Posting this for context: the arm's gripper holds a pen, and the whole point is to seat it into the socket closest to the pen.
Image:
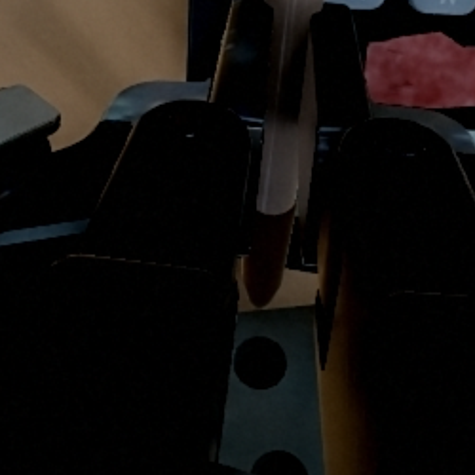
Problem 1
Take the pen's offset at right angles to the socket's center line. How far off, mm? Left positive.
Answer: 2 mm
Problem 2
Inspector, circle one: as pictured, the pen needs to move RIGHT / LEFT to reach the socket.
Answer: Right
